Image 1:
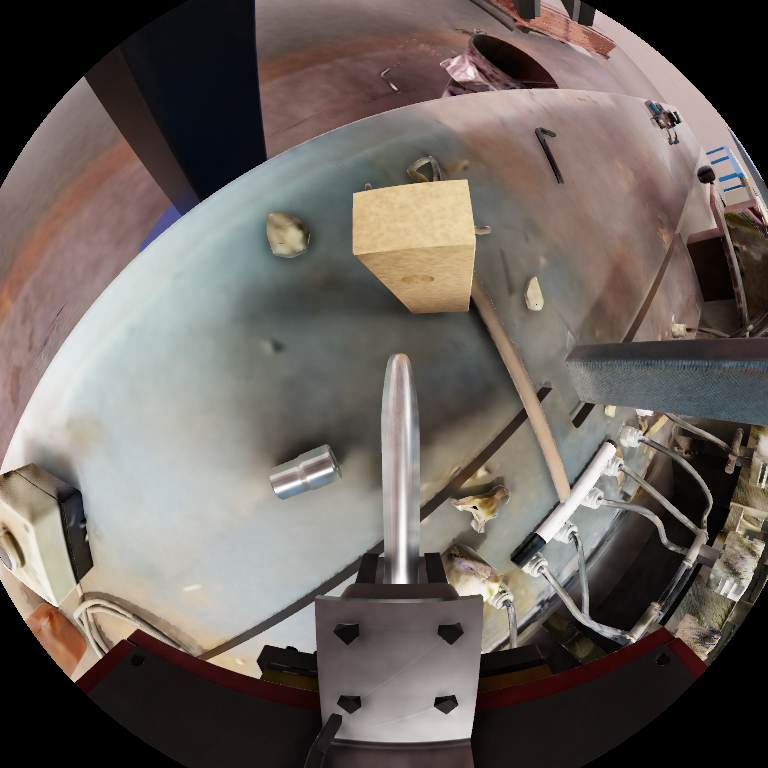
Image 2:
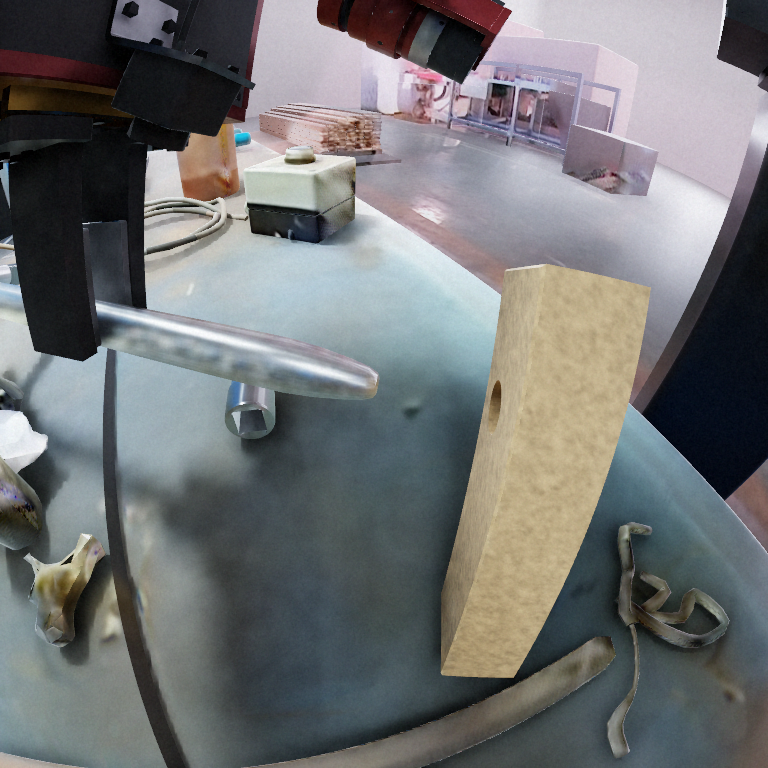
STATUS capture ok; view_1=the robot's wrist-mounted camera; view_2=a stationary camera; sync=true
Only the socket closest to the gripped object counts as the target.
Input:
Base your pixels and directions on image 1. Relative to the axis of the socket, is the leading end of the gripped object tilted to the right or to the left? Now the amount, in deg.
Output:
Right, 0.2°
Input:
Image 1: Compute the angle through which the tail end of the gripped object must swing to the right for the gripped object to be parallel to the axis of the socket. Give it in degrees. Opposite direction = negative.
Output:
0.2
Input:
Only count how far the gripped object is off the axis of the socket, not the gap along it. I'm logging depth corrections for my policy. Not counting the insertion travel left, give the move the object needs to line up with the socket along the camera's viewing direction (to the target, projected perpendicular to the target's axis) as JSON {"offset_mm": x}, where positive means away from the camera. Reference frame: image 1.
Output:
{"offset_mm": -2}
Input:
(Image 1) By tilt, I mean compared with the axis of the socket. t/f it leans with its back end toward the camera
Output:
true
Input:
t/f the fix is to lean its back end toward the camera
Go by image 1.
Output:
false
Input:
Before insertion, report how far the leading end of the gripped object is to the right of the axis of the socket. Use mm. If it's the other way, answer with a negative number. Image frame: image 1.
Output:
-8
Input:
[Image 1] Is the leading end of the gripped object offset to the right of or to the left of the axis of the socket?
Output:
Left
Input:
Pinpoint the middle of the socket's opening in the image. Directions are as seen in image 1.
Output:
(417, 279)
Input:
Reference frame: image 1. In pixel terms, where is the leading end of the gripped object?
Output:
(398, 354)
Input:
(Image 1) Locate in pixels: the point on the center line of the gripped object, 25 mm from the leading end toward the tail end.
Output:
(399, 419)
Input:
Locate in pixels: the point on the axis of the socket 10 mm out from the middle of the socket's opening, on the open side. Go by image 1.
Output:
(418, 304)
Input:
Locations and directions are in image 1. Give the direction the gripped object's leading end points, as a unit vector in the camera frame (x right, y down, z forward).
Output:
[-0.01, -1.00, 0.04]
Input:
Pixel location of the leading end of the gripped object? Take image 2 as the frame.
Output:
(377, 385)
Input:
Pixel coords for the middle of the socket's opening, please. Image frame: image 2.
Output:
(494, 407)
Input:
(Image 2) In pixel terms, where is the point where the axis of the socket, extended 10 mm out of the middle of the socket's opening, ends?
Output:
(452, 402)
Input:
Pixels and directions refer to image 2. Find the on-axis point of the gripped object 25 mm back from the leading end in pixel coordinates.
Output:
(285, 365)
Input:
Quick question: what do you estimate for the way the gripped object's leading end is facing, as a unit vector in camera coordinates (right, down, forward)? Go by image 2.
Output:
[0.97, 0.22, -0.04]
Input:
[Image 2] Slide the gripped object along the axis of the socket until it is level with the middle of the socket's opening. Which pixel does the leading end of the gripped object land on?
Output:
(488, 400)
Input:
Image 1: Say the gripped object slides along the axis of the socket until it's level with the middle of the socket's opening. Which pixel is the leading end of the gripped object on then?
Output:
(396, 281)
